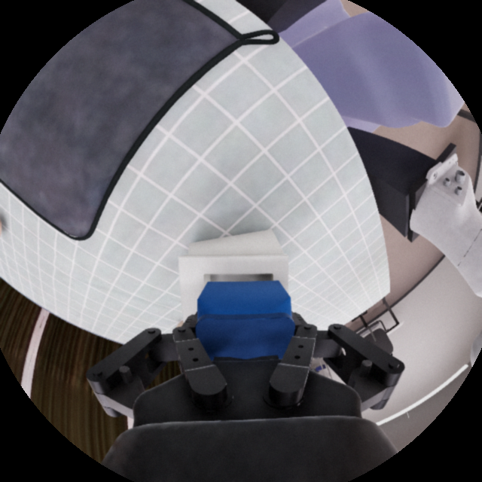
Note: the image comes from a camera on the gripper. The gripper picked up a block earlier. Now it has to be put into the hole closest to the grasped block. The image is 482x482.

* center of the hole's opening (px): (238, 307)
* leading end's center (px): (243, 313)
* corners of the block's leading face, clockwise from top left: (206, 281), (279, 280), (276, 339), (211, 340)
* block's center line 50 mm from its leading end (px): (245, 347)
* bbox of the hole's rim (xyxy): [203, 273, 273, 336]
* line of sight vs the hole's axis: 21 deg
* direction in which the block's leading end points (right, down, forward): [0.00, -0.08, 1.00]
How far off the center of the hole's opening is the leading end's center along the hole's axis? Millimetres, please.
Hard to tell from this far: probably 0 to 17 mm. A closer look would help.
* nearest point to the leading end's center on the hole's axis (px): (237, 310)
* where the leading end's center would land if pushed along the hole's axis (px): (244, 309)
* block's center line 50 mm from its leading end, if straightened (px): (237, 342)
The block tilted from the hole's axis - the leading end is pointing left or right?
left
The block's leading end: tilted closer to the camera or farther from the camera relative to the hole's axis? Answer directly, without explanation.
closer
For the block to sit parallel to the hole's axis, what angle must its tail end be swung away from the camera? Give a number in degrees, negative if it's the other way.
-4
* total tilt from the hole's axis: 7 deg
